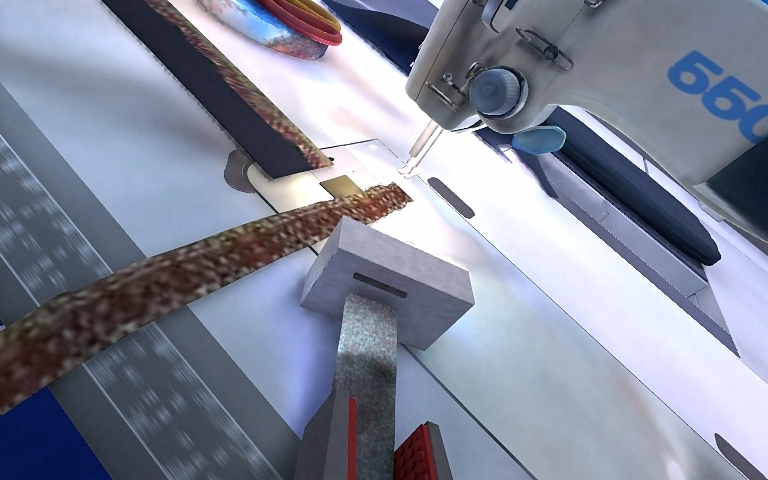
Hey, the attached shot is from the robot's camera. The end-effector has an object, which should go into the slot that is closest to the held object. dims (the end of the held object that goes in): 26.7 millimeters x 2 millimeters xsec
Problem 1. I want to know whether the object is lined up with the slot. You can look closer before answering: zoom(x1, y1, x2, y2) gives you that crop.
zoom(210, 200, 490, 480)
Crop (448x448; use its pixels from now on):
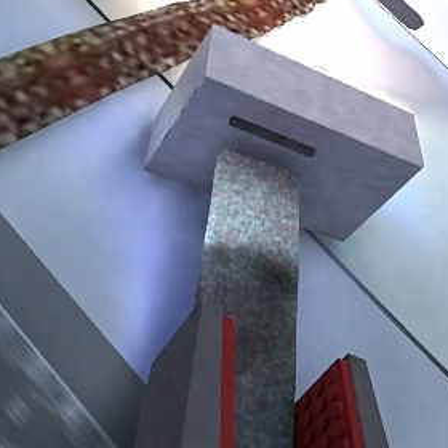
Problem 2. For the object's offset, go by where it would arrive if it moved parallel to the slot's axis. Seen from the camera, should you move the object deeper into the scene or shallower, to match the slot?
Shallower
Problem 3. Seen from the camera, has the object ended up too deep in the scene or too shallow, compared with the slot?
Too deep
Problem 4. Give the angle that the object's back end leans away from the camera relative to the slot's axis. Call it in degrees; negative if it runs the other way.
2
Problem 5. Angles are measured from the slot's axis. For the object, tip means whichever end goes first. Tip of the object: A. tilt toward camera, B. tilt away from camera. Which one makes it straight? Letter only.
B
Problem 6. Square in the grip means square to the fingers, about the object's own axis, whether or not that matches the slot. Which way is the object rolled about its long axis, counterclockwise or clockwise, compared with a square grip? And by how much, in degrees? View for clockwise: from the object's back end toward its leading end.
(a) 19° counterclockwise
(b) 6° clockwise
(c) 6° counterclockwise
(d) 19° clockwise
c
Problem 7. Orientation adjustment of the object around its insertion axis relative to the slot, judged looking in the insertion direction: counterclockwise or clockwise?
clockwise
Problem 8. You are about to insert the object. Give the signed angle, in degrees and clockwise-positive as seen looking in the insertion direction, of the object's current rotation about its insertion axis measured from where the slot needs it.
-4°
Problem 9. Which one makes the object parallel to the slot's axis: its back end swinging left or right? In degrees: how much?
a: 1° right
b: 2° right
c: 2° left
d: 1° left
b
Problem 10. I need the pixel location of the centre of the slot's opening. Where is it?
[273, 137]
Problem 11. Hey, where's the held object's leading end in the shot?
[260, 161]
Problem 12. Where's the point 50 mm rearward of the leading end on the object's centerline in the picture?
[244, 327]
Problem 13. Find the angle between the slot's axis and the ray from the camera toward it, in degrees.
46°
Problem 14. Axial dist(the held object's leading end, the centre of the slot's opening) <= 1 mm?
no
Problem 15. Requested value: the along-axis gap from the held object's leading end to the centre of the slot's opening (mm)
4.5 mm
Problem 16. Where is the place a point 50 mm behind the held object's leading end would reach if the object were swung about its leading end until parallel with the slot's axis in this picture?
[252, 323]
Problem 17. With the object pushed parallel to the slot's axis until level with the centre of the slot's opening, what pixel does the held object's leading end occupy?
[260, 149]
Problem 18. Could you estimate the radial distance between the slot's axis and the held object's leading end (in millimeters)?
6.6 mm
